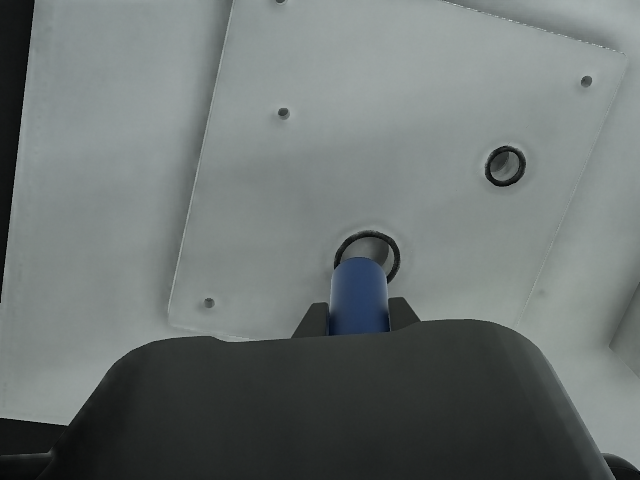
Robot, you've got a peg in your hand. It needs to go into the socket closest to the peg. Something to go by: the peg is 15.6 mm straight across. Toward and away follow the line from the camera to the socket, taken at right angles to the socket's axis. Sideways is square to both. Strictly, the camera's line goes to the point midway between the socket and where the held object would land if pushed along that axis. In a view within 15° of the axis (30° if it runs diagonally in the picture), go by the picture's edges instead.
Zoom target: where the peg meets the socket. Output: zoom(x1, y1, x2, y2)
zoom(290, 200, 470, 380)
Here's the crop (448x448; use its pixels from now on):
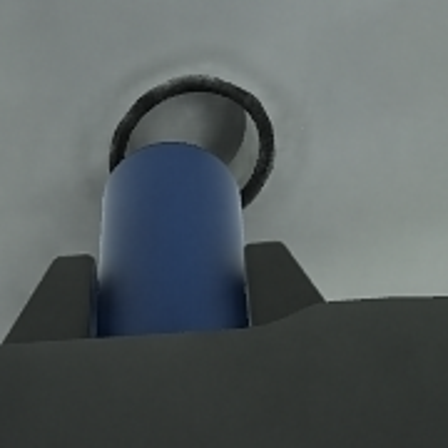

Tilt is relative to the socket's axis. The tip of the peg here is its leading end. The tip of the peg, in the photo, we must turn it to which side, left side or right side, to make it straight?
left

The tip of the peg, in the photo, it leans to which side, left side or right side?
right

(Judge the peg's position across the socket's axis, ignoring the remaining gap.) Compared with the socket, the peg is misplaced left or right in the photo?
Left
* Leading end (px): (171, 201)
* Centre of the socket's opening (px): (193, 155)
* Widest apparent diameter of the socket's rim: 139 px
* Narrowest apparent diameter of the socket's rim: 121 px
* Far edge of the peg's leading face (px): (196, 257)
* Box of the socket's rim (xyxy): [125, 92, 260, 216]
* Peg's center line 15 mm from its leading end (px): (172, 266)
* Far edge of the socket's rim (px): (217, 210)
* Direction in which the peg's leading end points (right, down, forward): [0.04, -0.41, 0.91]
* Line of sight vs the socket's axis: 29°
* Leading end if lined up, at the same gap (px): (219, 209)
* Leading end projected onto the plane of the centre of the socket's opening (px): (148, 147)
